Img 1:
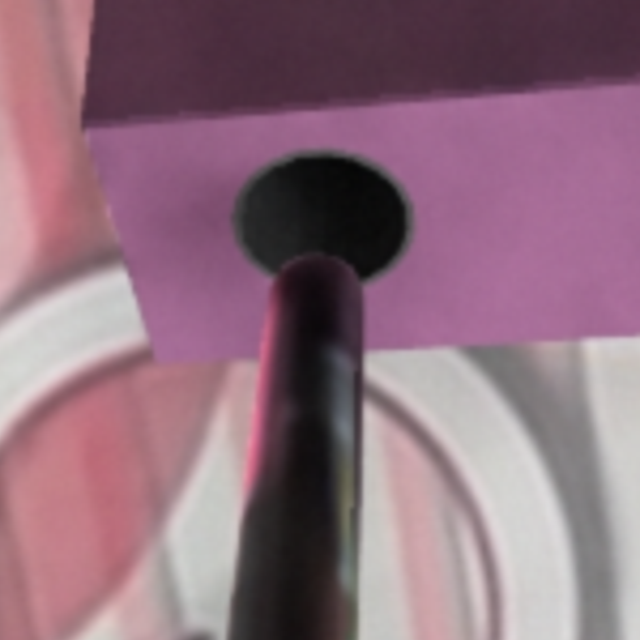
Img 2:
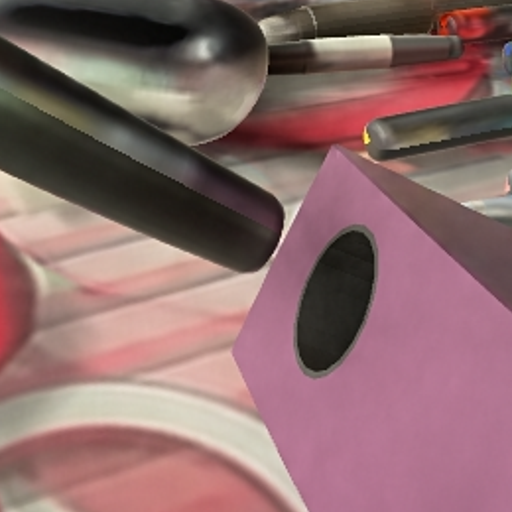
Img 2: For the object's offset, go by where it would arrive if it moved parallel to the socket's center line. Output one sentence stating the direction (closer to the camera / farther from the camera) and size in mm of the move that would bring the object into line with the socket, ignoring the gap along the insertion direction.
Move it 1.1 mm farther from the camera.

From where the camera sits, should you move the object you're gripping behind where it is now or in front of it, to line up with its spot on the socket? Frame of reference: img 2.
Behind

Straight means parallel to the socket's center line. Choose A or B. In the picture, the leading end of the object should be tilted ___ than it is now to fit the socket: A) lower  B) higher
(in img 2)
B

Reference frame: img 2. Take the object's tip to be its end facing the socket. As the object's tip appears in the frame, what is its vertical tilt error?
Tip tilted down

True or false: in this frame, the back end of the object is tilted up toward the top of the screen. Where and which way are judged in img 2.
True

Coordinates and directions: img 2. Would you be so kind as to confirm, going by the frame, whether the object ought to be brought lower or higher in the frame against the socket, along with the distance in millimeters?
Lower, 2.8 mm
